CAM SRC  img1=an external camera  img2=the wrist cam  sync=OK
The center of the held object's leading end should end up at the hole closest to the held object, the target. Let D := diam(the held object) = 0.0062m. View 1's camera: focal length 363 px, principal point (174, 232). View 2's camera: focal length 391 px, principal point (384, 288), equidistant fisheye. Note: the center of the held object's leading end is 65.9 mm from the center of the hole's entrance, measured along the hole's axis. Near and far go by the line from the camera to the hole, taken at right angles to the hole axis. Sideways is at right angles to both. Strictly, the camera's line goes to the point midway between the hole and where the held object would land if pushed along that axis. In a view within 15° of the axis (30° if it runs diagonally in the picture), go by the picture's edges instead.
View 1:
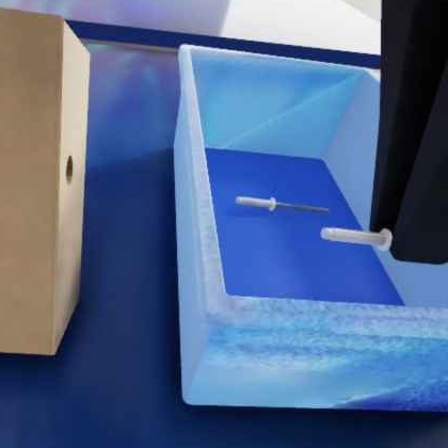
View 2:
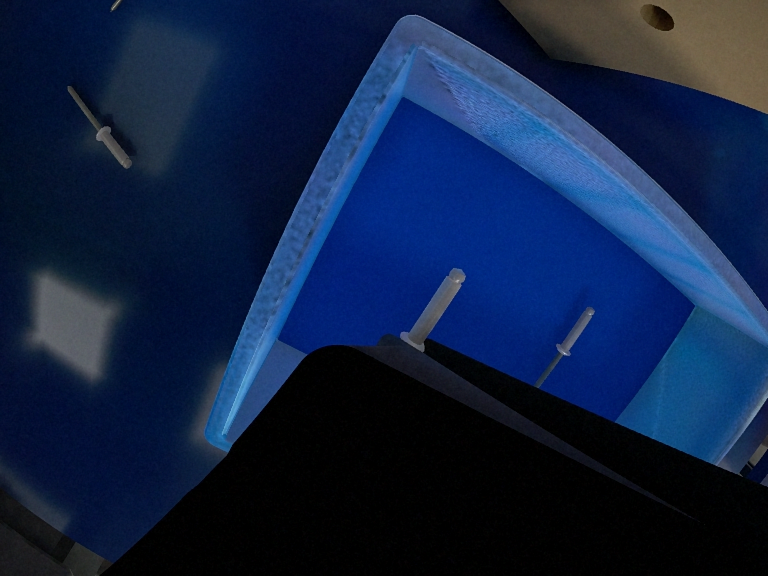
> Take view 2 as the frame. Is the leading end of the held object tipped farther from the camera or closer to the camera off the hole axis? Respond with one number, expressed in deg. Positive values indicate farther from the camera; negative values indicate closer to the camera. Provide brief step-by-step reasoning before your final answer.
Leading end at (461, 269)
10 mm back along its center line: (433, 312)
If it were straight, that would be at (434, 312)
The difference has a component of 0.1 px farther from the camera
At about 1.36 px/mm, that's 0.1 / 1.36 = 0.1 mm
Its back end leans asin(0.1 / 10) = 1° that way, so its leading end points closer to the camera
So: -1

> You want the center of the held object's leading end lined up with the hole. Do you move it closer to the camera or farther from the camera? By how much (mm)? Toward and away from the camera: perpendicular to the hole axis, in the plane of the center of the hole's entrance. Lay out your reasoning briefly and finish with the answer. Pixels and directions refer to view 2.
View 2: leading end at (461, 269), hole at (657, 17)
View 1: leading end at (321, 232), hole at (69, 170)
Let g be the gap along the axis, d the offset away from view 2's camera, and s the offset to the right in view 2
s ≈ -9.2 mm
In view 2 it looks 53.2 mm out along the axis: 0.78 g + 0.62 d + 0.04 s = 53.2
In view 1 it looks 64.1 mm out along the axis: 0.98 g + 0.17 d + 0.11 s = 64.1
Solving: g = 65.8 mm, d = 3.6 mm
So: closer, 3.6 mm

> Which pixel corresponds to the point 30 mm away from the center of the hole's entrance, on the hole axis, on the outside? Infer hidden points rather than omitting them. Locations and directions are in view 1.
(189, 182)

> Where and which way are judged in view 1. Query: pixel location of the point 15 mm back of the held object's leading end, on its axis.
(374, 238)

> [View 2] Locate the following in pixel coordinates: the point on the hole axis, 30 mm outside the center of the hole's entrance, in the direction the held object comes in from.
(601, 131)

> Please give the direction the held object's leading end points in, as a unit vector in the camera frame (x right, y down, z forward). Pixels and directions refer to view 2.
[0.50, -0.82, -0.28]

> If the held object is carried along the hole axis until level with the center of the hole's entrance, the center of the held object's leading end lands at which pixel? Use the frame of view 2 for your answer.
(613, 3)

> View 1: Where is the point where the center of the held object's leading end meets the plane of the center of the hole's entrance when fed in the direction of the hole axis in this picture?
(65, 209)

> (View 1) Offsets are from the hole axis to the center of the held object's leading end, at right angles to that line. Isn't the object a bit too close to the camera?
Yes

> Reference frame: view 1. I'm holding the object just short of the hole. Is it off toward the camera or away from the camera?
It's off toward the camera.

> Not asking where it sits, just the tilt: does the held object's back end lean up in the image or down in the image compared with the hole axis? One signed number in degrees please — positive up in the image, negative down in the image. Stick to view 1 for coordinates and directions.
-1
